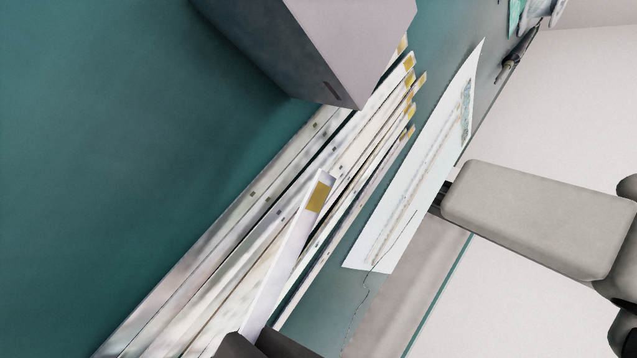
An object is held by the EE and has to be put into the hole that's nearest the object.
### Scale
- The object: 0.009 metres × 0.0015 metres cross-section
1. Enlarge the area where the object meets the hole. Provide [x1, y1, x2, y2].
[270, 50, 500, 280]
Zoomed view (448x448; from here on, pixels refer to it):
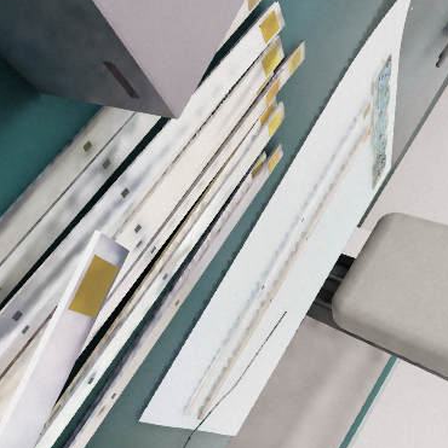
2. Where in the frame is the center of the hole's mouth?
(122, 81)
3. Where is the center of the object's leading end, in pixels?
(113, 240)
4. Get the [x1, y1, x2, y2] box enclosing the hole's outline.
[101, 61, 141, 99]
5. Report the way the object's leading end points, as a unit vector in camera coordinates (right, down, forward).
[0.44, -0.90, 0.04]
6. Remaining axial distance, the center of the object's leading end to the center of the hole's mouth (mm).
25.4 mm
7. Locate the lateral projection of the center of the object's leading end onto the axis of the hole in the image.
(51, 207)
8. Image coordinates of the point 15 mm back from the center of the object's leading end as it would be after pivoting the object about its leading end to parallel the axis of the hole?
(69, 320)
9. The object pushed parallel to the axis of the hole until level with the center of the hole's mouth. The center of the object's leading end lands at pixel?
(188, 106)
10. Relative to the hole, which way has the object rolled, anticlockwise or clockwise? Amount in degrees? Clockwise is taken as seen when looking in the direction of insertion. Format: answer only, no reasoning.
0°
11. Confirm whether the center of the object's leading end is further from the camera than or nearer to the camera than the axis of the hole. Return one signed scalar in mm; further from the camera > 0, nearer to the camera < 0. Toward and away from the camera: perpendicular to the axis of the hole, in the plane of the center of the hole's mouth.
-4.8
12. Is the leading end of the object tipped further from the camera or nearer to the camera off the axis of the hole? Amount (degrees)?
2° further
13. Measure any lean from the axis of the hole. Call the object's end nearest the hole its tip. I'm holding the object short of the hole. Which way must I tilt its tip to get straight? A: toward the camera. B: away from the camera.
A
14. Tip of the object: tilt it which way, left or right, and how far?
3° to the right
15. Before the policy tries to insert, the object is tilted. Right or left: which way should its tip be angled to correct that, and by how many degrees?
Right, 3 degrees
